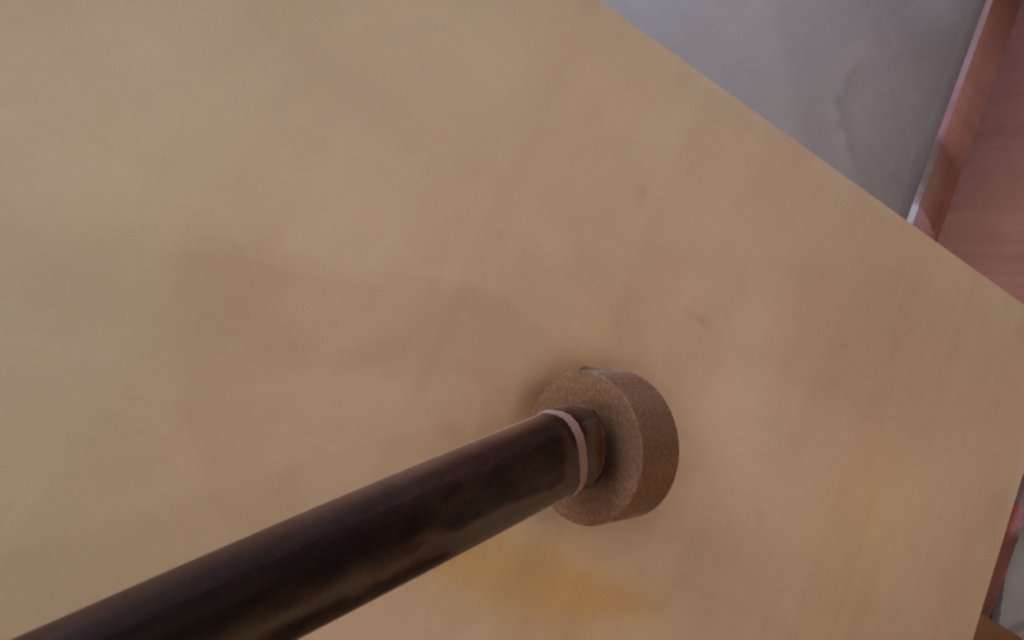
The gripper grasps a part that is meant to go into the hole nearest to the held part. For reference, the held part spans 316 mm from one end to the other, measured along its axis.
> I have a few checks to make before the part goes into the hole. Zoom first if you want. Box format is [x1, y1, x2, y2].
[310, 210, 740, 640]
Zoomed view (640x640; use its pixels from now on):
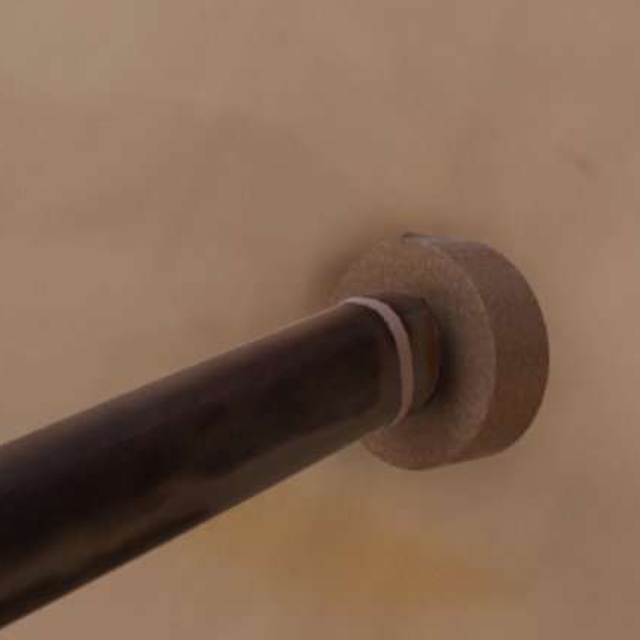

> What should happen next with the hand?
Swing the part's back end 12.9 degrees toward the top of the picture and 3.9 degrees to the far side, pivoting on its leading end. Move the part 2.5 mm toward the bottom of the picture and 8.7 mm to the far side. Then slide it straight in.
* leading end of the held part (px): (407, 343)
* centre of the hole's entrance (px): (402, 353)
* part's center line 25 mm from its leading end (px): (347, 372)
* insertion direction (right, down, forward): [0.74, 0.05, 0.67]
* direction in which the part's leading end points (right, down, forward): [0.65, -0.16, 0.74]
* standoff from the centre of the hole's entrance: 7.2 mm
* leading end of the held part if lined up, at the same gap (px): (384, 355)
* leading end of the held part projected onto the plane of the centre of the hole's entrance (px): (425, 341)
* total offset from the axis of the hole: 9.1 mm
